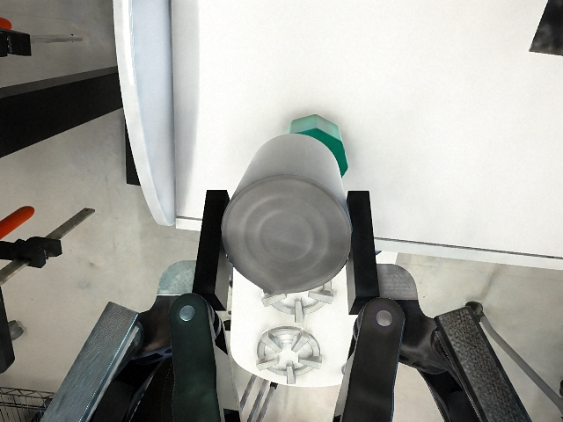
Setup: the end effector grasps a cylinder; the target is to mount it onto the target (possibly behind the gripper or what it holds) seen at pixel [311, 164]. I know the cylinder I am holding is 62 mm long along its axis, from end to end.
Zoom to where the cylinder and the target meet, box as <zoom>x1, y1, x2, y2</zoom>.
<zoom>200, 60, 410, 270</zoom>
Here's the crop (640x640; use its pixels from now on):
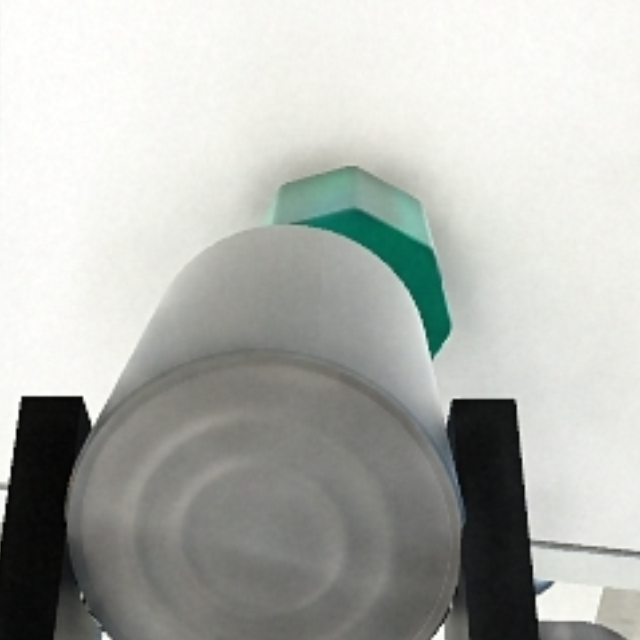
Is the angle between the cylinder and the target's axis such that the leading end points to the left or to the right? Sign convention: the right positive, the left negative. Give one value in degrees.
0
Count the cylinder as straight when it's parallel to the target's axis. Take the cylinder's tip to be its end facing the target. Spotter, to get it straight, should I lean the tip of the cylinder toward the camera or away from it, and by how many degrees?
Toward the camera, 2°
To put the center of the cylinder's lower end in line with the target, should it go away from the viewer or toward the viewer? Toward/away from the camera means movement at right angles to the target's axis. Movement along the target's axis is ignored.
away
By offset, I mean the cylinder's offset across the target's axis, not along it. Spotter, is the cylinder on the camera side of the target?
Yes
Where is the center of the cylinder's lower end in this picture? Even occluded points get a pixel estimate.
(286, 362)
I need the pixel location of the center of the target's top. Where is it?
(341, 318)
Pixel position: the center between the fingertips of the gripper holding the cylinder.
(270, 424)
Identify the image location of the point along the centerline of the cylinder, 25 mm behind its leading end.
(278, 420)
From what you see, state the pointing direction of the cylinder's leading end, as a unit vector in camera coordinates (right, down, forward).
[0.07, -0.39, 0.92]
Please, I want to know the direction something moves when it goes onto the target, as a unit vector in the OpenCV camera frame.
[0.07, -0.42, 0.91]
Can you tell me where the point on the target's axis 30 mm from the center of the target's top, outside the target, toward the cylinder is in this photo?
(342, 375)
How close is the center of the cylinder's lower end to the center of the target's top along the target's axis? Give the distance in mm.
39.8 mm
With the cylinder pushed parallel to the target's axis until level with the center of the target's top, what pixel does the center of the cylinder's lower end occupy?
(295, 287)
